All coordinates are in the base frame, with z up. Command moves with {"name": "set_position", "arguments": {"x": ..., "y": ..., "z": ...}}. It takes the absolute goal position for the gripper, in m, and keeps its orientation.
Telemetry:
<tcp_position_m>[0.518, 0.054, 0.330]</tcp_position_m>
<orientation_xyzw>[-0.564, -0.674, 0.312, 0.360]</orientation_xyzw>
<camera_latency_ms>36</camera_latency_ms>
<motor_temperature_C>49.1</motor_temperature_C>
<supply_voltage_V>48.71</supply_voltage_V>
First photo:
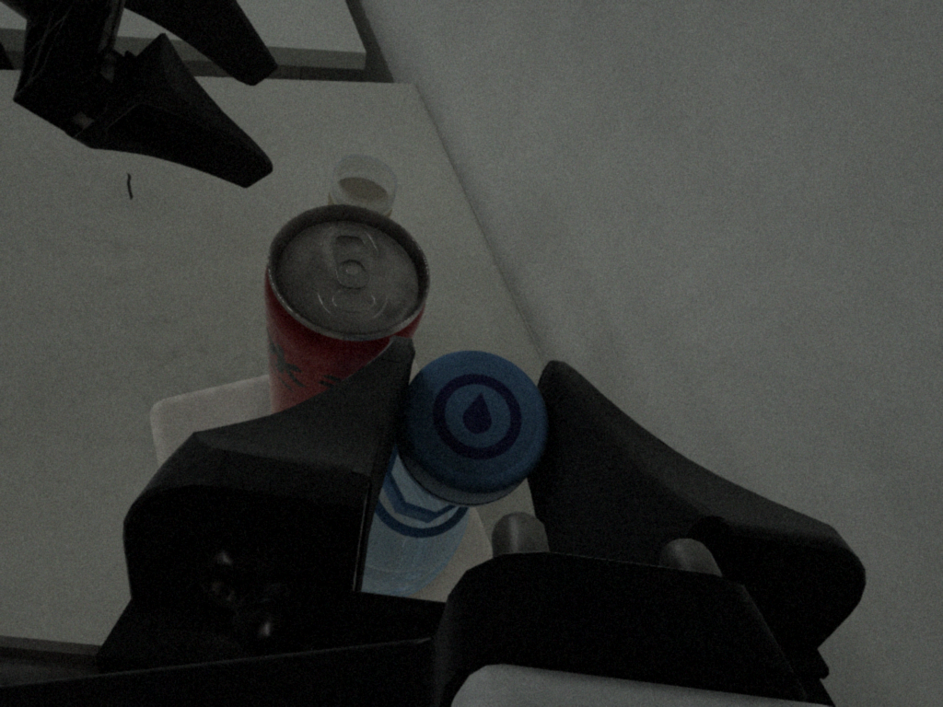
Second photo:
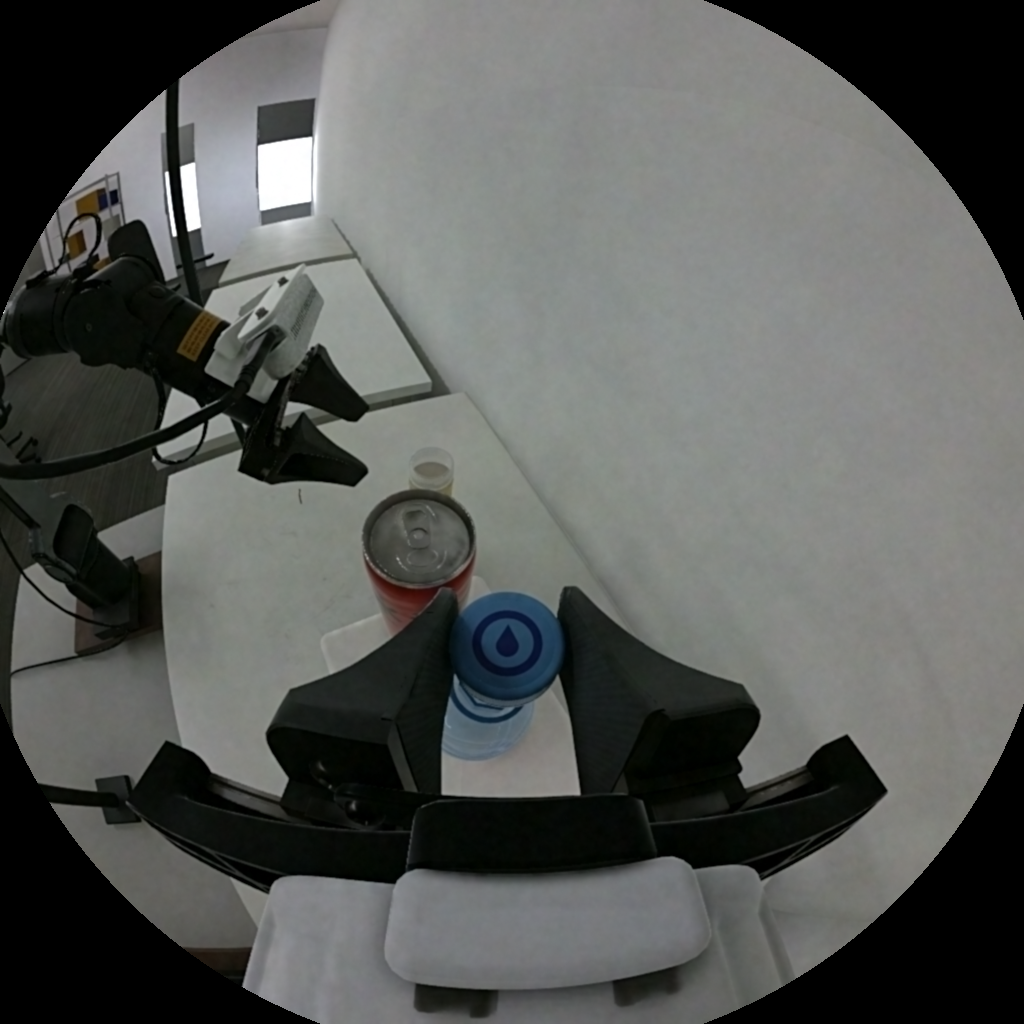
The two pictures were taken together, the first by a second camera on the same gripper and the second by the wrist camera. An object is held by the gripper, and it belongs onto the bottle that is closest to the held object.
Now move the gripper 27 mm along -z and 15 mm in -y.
{"name": "set_position", "arguments": {"x": 0.518, "y": 0.039, "z": 0.303}}
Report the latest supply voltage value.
48.71 V
